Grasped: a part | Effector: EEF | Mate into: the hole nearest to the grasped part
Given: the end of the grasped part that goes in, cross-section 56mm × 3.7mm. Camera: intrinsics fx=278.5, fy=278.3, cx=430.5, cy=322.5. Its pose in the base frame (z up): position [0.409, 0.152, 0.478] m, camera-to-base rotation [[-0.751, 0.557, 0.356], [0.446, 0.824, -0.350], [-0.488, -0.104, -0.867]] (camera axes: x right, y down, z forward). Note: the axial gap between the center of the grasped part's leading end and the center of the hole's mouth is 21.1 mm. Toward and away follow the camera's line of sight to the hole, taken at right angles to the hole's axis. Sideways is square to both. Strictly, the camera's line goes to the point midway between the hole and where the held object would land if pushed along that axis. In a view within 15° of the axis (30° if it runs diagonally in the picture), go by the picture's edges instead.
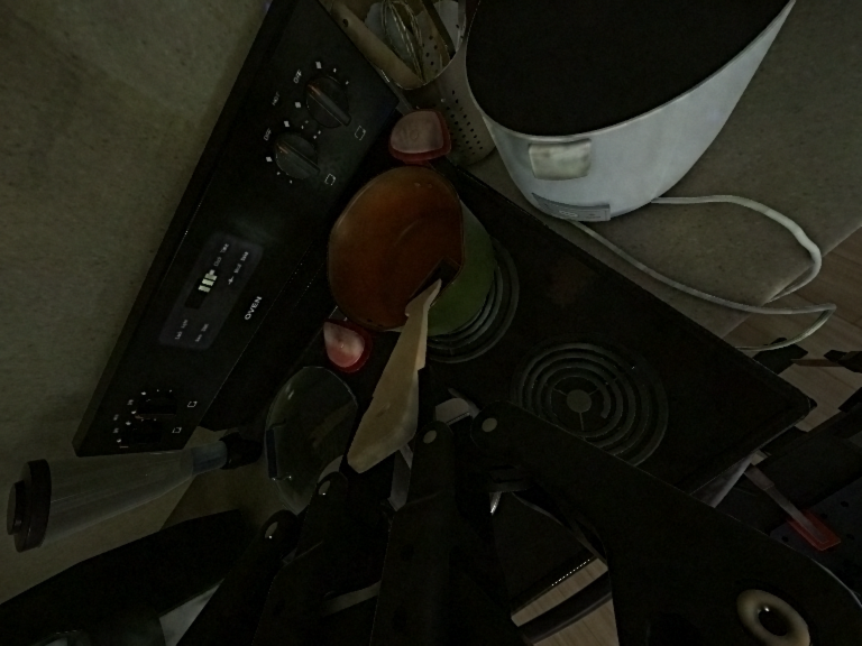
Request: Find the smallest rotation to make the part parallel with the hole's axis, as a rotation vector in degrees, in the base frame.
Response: [-4, 7, -6]
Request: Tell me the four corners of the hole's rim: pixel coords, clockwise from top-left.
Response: [439, 267], [441, 269], [417, 298], [414, 297]
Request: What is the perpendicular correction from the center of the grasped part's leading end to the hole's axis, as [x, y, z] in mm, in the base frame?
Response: [-4.2, -1.5, 1.1]
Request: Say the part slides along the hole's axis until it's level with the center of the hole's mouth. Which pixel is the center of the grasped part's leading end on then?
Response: [426, 286]
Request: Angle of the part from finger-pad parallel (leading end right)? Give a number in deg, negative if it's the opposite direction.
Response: 0
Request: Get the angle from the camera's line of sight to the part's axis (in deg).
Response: 10°
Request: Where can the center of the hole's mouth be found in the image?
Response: [427, 283]
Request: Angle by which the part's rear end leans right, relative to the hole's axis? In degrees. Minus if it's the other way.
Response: 1
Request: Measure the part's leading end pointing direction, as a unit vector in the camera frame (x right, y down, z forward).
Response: [0.03, -0.28, 0.96]
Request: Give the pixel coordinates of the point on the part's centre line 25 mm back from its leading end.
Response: [423, 294]
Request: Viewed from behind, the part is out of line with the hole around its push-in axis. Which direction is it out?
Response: Clockwise
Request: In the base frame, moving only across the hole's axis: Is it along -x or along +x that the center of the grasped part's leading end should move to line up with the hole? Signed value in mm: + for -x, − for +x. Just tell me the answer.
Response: 4.2
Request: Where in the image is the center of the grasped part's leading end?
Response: [424, 291]
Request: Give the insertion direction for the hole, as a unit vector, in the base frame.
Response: [0.00, -0.62, -0.79]
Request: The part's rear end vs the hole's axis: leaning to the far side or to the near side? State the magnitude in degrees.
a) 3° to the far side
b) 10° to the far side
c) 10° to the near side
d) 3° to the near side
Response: c
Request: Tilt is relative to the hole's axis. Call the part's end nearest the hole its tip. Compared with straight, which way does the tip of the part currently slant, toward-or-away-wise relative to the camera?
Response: Away from the camera
